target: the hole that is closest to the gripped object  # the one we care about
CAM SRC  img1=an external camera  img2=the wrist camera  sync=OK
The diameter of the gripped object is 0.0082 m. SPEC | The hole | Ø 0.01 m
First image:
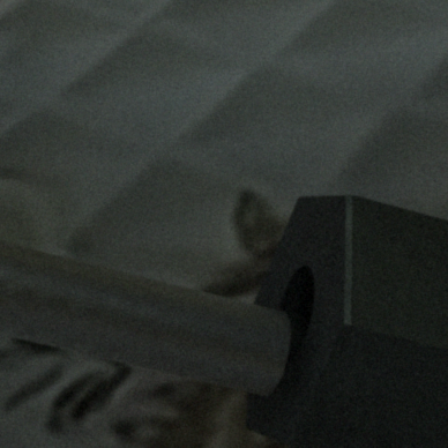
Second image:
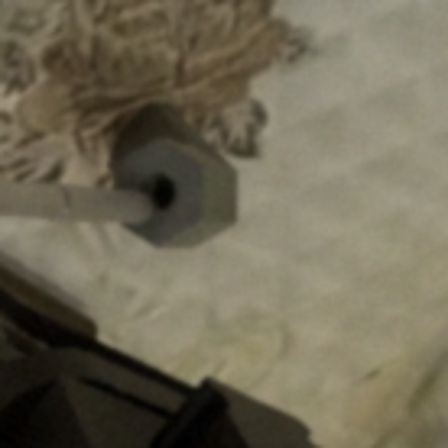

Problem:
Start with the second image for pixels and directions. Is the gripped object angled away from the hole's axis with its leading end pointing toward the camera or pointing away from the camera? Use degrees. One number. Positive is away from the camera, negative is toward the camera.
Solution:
0
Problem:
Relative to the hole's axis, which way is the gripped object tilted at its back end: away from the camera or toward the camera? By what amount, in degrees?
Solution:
0 degrees
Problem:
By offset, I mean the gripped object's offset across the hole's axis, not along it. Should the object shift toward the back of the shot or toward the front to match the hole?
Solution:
Toward the front
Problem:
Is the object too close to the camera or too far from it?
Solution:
Too far
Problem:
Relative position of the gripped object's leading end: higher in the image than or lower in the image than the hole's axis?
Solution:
Lower
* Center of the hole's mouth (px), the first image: (294, 314)
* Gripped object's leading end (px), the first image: (273, 353)
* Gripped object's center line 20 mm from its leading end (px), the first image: (78, 306)
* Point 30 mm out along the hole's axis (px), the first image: (6, 243)
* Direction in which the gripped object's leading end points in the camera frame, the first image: [0.92, 0.28, 0.28]
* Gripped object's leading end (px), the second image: (137, 207)
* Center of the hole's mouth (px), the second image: (156, 192)
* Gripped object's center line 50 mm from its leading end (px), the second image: (51, 201)
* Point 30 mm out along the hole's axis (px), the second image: (111, 186)
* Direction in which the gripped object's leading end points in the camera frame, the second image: [0.41, 0.07, 0.91]
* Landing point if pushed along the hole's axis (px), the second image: (140, 208)
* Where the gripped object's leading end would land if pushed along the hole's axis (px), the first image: (298, 359)
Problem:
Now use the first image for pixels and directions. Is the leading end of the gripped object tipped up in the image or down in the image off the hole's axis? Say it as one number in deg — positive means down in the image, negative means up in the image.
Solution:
0
